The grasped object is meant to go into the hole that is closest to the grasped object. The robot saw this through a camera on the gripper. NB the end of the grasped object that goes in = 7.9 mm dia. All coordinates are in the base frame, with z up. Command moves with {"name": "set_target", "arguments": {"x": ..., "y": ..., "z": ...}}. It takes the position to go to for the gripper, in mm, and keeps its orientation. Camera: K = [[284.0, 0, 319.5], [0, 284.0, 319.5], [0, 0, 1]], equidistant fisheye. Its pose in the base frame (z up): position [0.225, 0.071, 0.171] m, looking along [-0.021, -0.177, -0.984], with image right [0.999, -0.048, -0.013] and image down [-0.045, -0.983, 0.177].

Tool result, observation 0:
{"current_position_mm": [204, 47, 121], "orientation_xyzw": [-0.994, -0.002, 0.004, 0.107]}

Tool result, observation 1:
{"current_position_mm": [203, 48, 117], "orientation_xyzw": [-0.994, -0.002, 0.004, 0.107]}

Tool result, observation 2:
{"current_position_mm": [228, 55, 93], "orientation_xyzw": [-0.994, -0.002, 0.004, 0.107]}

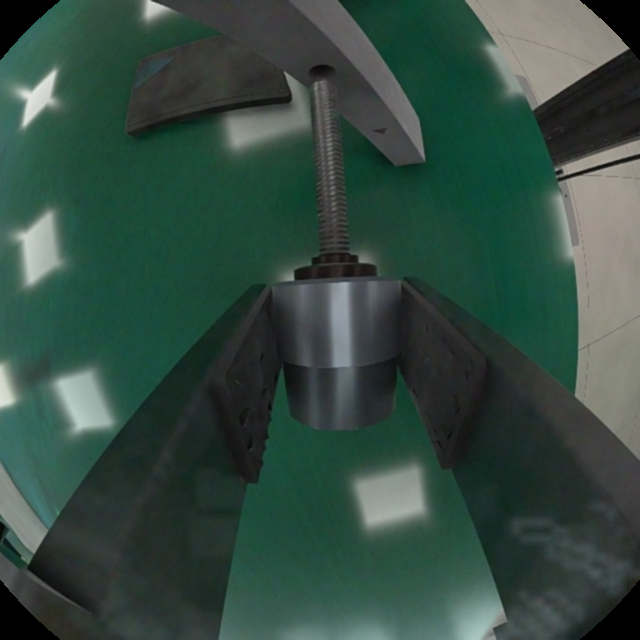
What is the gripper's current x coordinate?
228
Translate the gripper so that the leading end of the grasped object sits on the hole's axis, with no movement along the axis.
{"name": "set_target", "arguments": {"x": 228, "y": 55, "z": 90}}
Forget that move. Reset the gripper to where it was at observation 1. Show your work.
Now at [228, 55, 93]
Move by [-25, -7, 24]
x: 228 - 25 = 203
y: 55 - 7 = 48
z: 93 + 24 = 117
=> {"name": "set_target", "arguments": {"x": 203, "y": 48, "z": 117}}
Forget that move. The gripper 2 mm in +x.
{"name": "set_target", "arguments": {"x": 230, "y": 55, "z": 93}}
